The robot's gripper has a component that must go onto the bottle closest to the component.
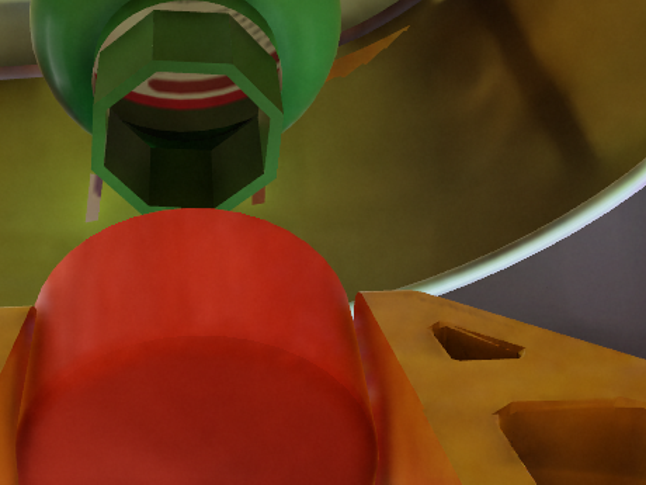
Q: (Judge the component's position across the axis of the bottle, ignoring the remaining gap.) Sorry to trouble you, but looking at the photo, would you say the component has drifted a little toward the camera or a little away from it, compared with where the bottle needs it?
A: toward
